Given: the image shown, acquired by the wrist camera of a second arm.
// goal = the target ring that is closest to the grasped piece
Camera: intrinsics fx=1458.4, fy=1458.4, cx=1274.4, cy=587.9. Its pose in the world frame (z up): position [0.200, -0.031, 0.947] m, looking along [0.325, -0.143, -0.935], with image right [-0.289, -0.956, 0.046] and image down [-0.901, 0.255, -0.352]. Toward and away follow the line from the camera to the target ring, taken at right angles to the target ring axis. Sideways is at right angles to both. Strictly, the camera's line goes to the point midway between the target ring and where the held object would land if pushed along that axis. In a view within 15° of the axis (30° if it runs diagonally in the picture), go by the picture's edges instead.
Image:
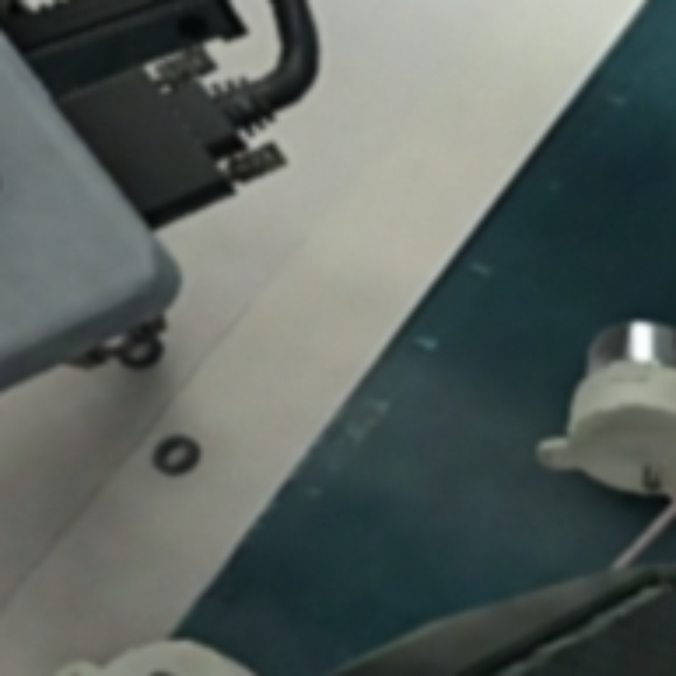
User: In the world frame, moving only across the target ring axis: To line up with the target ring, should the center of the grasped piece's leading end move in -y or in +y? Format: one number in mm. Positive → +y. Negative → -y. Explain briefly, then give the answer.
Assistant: Move down in the image ≈ -1.5 mm, along [-0.63, 0.78, 0.00]
Move away from the camera ≈ -1.9 mm, along [0.78, 0.63, 0.00]
y: -1.5 × 0.78 + -1.9 × 0.63 = -2.4 mm
Answer: -2.4
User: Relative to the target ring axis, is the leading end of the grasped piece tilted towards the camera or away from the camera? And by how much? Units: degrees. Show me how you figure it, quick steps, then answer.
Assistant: If it were straight, the grasped piece would be seen about 45° from end-on
It's seen about 37° from end-on
Its upper end leans 45 - 37 = 8° towards the camera, so its leading end points away from the camera
Answer: away, 8°
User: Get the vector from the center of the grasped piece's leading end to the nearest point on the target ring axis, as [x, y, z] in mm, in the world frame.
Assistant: [-0.5, -2.4, 0.0]
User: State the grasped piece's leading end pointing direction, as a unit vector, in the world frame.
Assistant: [0.04, 0.17, -0.98]
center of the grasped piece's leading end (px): (115, 341)
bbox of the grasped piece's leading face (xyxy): [91, 322, 139, 359]
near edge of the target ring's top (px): (151, 359)
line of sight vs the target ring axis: 44°
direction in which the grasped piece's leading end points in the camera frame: [-0.22, 0.35, 0.91]
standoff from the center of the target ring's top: 3.6 mm
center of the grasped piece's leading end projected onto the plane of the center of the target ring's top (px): (126, 348)
